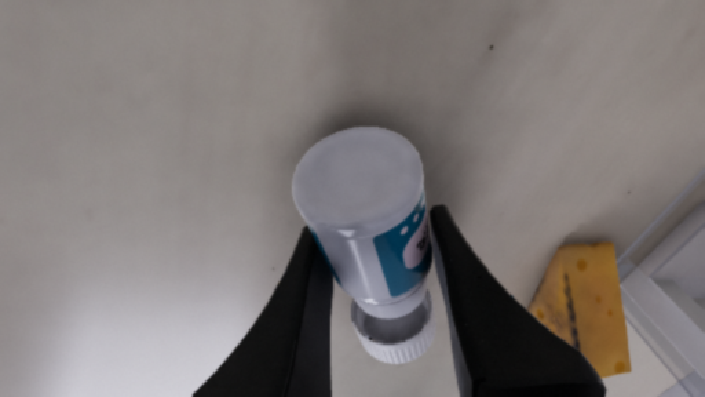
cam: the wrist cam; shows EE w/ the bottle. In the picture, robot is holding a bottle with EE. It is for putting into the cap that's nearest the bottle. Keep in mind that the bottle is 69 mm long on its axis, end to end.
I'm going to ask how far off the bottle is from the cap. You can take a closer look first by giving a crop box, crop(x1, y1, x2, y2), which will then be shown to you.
crop(270, 27, 640, 397)
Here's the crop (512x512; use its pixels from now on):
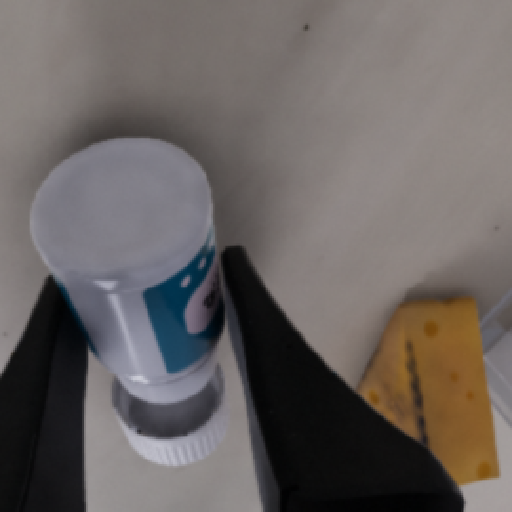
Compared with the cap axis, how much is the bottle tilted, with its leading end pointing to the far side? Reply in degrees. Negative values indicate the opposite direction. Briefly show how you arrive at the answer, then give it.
If it were straight, the bottle would be seen about 35° from end-on
It's seen about 28° from end-on
Its back end leans 35 - 28 = 7° to the near side, so its leading end points to the far side
Answer: 7
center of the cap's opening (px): [167, 385]
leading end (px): [164, 352]
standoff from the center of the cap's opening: 17.0 mm
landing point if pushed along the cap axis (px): [173, 383]
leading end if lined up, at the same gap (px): [157, 354]
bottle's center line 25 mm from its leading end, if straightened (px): [148, 298]
